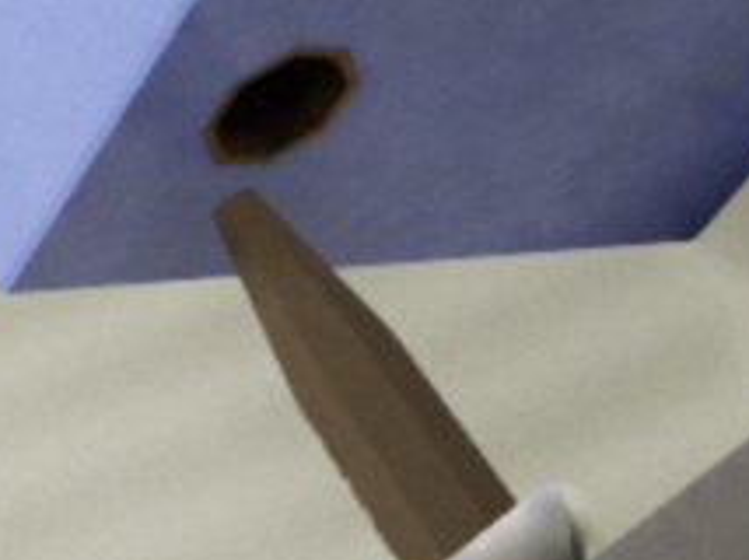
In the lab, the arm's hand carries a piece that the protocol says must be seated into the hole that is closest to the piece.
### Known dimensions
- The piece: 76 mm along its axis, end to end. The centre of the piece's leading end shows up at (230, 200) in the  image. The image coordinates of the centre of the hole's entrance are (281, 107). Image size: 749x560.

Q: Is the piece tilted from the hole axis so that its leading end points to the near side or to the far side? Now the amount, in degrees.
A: Near side, 7 degrees
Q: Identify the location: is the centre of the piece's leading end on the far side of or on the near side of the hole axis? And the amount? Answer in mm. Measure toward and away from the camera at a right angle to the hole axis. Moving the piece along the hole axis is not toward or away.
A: Far side, 1 mm
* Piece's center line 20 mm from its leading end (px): (424, 486)
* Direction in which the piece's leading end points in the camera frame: [-0.55, -0.80, 0.24]
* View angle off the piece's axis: 68 degrees
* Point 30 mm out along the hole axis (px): (558, 528)
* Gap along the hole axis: 3 mm
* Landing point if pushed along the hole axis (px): (205, 161)
